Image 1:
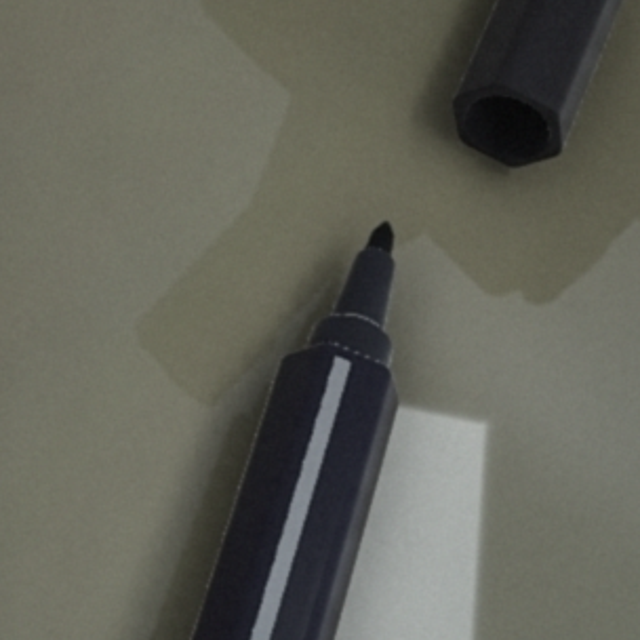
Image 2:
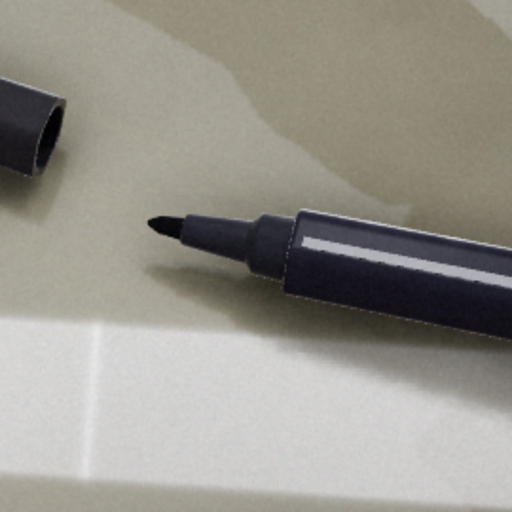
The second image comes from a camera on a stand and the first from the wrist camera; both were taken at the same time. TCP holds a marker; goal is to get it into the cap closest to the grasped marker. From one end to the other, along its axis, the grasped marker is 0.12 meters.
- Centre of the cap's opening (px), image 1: (506, 128)
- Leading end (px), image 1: (387, 221)
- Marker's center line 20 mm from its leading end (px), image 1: (333, 402)
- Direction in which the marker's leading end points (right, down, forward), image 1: [0.29, -0.88, 0.38]
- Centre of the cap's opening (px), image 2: (49, 137)
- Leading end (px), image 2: (147, 221)
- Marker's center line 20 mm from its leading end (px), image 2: (312, 254)
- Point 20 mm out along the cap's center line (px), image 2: (201, 188)
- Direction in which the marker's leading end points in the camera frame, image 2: [-0.96, -0.19, 0.22]
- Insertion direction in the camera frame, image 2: [-0.93, -0.32, 0.18]
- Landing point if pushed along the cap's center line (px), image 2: (27, 181)
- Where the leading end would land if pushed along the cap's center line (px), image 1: (444, 92)
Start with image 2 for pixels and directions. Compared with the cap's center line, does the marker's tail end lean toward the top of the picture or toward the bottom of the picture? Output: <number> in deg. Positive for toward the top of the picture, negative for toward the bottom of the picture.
7.6
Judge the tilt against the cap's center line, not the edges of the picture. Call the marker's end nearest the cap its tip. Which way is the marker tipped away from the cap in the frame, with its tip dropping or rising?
dropping
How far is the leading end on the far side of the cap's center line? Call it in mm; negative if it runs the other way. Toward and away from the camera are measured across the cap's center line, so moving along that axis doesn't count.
-4
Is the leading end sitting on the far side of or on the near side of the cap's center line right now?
Near side
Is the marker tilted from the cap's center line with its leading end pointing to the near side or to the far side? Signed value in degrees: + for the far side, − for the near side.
2.8
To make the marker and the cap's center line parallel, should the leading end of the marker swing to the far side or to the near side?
Near side
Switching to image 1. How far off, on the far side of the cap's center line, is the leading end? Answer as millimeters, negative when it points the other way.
-1
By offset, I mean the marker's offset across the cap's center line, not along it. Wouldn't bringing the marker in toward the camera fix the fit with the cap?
No
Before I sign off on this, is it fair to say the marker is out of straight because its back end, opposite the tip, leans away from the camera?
No
